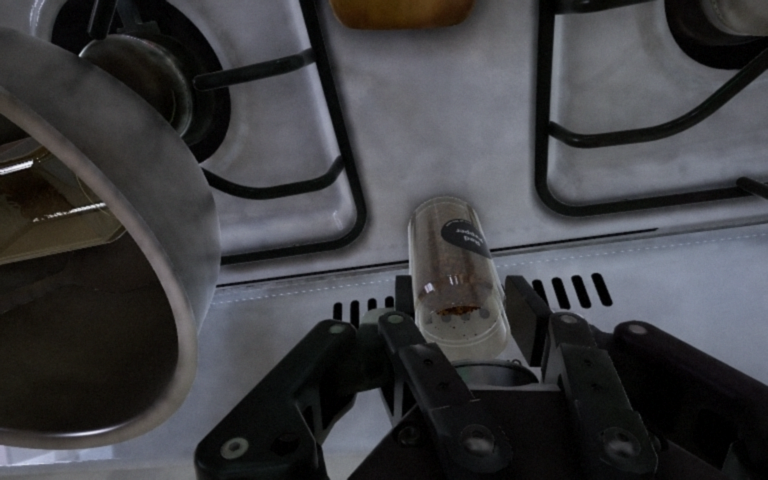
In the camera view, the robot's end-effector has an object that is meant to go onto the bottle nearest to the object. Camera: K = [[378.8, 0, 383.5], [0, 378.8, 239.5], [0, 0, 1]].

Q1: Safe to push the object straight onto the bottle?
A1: No. Tilt the object's tail end 11 degrees toward the viewer, pivoting on its leading end. Then slide it straight on.
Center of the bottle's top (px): [462, 337]
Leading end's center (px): [472, 389]
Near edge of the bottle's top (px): [456, 302]
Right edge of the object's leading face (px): [538, 383]
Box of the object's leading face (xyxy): [408, 357, 538, 415]
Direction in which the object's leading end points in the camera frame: [0.02, -0.69, 0.73]
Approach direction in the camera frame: [0.04, -0.53, 0.85]
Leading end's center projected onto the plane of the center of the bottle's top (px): [462, 338]
